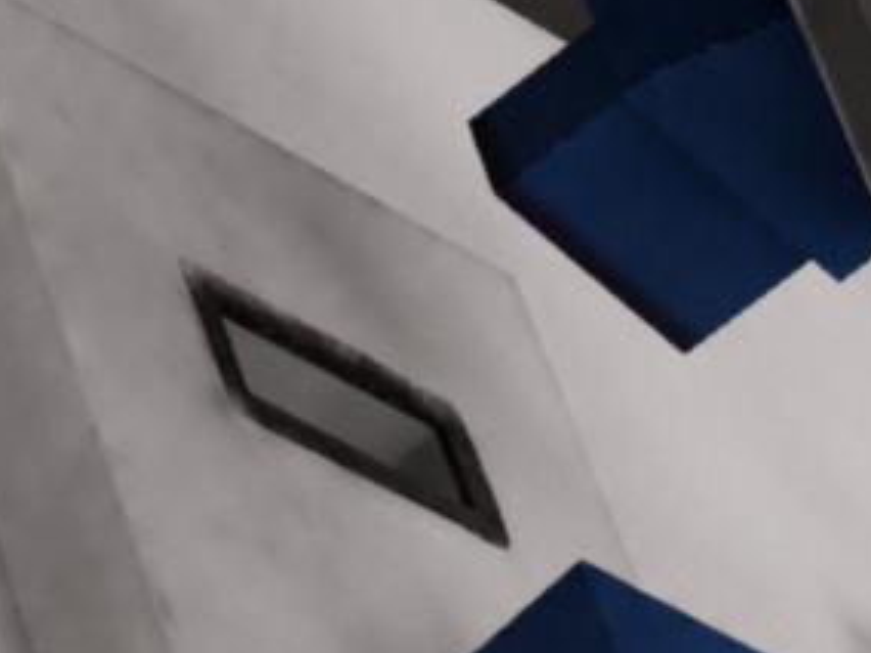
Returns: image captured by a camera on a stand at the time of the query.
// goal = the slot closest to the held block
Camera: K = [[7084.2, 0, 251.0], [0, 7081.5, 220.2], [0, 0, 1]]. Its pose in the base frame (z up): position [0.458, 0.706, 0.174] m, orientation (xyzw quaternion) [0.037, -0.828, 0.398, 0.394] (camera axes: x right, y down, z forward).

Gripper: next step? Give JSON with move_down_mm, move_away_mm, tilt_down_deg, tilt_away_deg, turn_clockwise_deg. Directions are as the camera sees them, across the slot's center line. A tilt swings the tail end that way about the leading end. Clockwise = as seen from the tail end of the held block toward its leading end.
{"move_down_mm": -1.6, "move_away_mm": -1.4, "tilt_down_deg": -5, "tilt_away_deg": -5, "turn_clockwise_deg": -5}
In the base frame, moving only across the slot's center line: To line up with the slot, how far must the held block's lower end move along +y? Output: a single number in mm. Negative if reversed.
-0.1
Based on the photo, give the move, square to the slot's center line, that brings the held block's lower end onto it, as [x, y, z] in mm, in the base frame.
[2.1, -0.1, 0.0]
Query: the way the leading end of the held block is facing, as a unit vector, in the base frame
[0.12, 0.01, -0.99]
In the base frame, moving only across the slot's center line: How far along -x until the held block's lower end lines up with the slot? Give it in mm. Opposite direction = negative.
-2.1
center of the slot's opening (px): x=347, y=407
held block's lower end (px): x=576, y=239
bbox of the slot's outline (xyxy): [214, 299, 479, 513]
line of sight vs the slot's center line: 68 degrees
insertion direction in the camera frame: [-0.68, 0.63, 0.37]
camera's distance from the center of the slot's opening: 40.8 cm
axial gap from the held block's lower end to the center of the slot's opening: 16.8 mm
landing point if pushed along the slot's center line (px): x=373, y=422
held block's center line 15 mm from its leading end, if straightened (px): x=763, y=71
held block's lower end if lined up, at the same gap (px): x=551, y=223
